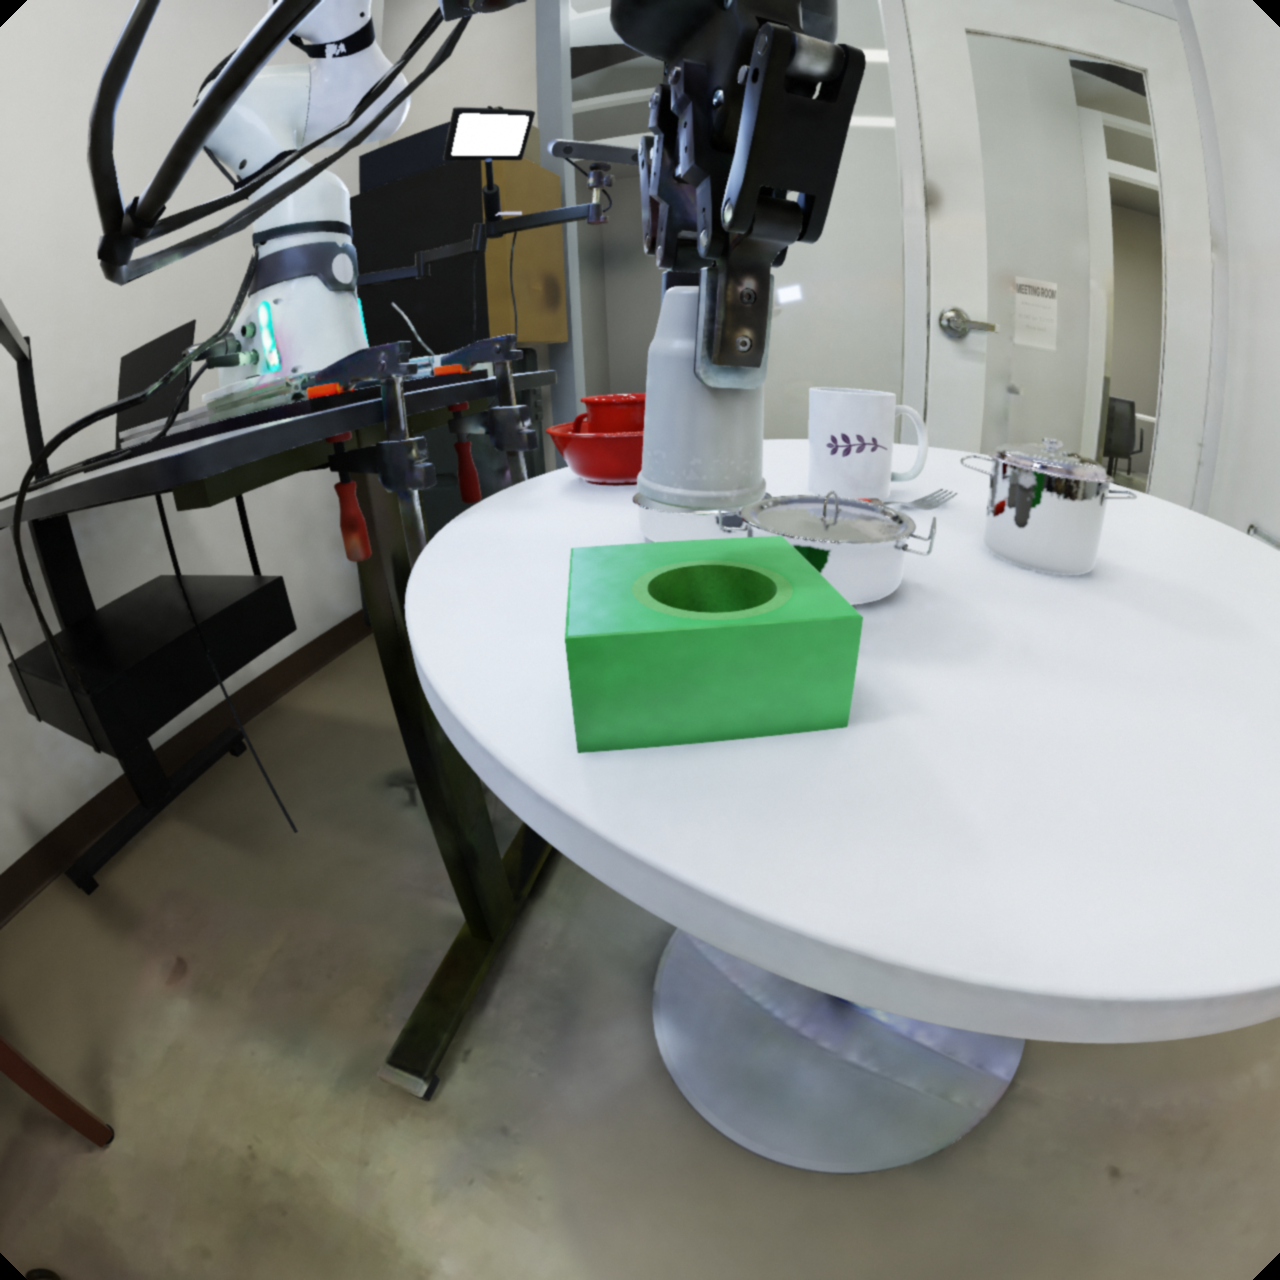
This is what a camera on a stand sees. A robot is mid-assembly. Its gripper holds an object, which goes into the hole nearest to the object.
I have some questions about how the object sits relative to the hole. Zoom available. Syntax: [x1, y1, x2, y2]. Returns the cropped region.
[470, 300, 870, 700]
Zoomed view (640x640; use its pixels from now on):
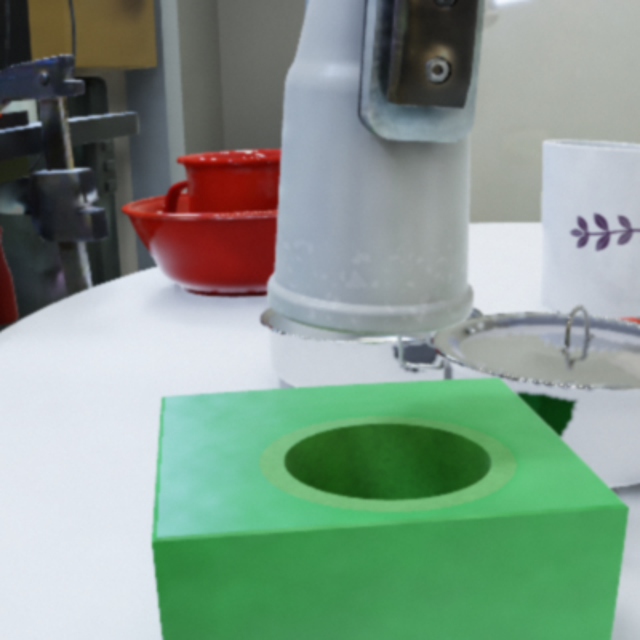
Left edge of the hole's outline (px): [284, 457]
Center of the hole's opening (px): [387, 458]
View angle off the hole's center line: 68.5 degrees
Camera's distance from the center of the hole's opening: 22.1 cm
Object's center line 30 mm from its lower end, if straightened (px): [367, 171]
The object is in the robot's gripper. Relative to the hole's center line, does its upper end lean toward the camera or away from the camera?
Toward
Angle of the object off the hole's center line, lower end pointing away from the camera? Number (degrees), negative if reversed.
4.1
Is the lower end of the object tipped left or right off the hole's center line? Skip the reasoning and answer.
Left
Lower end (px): [370, 304]
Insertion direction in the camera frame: [0.04, 0.90, 0.44]
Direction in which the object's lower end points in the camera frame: [0.00, 0.86, 0.51]
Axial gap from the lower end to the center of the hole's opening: 33.3 mm
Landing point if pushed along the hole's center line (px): [370, 443]
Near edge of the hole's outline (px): [388, 500]
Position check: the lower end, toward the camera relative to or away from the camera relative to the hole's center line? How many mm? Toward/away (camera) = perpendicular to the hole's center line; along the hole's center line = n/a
Away, 9.2 mm
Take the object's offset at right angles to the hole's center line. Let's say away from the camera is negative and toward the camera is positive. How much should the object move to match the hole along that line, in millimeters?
+9.2 mm
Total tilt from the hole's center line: 5.1 degrees
